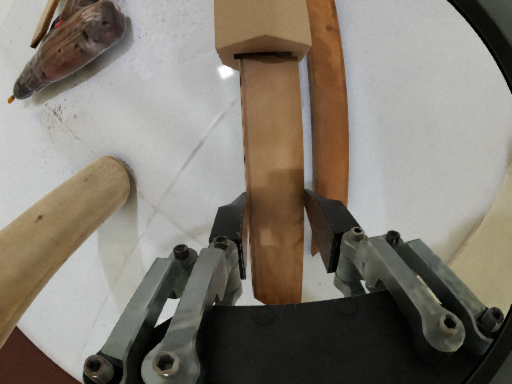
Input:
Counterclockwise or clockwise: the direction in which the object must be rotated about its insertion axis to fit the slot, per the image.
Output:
counterclockwise
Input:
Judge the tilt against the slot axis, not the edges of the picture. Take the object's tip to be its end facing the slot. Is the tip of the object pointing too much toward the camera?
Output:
No
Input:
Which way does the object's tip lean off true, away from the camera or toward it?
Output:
Away
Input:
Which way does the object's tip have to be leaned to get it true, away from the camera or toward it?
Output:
Toward
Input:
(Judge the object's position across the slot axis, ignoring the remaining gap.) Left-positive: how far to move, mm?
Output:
2.8 mm
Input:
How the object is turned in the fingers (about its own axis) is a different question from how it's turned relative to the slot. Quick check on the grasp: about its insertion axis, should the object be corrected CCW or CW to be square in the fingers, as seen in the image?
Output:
CCW
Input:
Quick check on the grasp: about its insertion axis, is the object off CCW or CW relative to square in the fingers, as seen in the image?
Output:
CW
